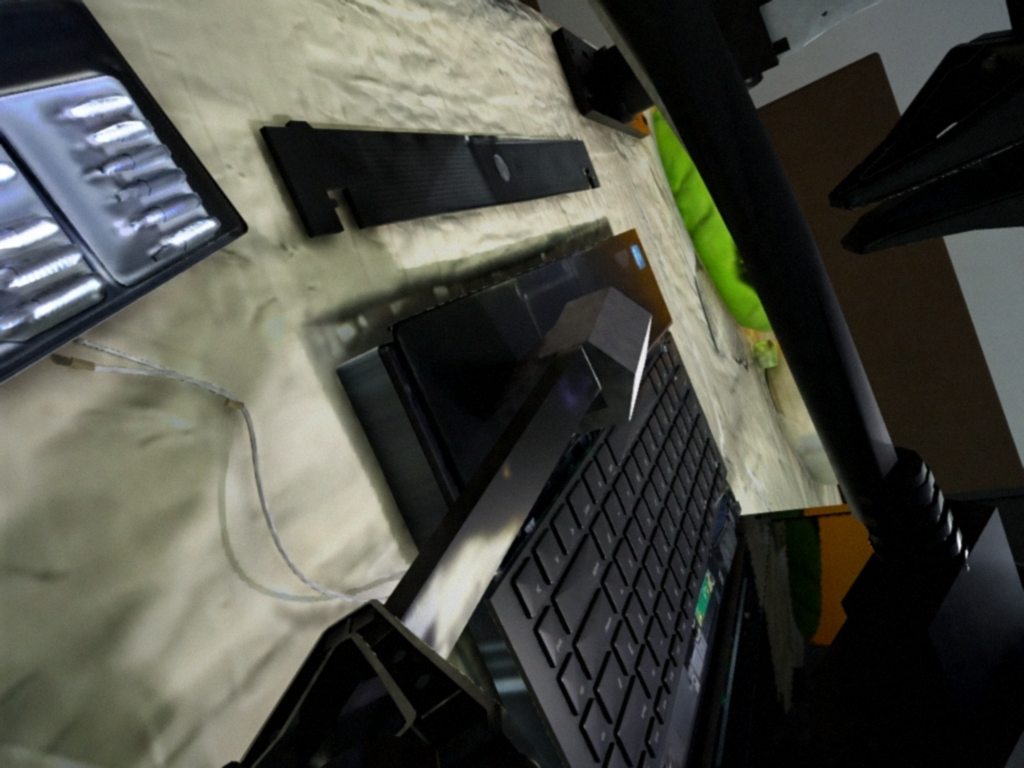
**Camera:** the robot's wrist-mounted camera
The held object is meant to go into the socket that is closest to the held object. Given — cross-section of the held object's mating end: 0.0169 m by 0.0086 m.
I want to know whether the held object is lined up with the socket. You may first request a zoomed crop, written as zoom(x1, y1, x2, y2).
zoom(440, 230, 720, 510)
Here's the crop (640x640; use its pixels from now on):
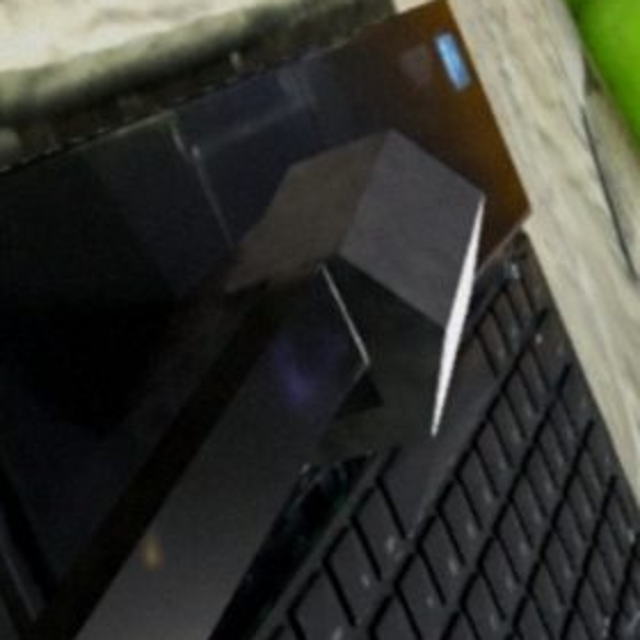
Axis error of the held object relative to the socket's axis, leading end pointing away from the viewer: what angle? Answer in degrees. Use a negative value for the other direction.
-9.0
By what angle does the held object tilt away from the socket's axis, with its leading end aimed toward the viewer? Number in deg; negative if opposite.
9.0
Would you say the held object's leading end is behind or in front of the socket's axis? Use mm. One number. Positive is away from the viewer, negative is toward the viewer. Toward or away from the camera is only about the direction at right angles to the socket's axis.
-11.7
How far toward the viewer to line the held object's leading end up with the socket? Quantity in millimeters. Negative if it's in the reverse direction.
-11.7
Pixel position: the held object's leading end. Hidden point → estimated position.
[322, 318]
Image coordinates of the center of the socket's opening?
[329, 365]
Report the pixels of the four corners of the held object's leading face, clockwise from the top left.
[270, 274], [321, 262], [373, 361], [322, 371]
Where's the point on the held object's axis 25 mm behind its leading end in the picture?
[254, 428]
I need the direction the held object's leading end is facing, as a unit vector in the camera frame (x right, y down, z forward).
[0.42, -0.58, 0.70]
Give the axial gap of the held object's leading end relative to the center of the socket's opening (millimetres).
7.5
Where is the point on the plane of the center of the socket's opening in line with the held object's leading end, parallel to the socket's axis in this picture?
[332, 292]
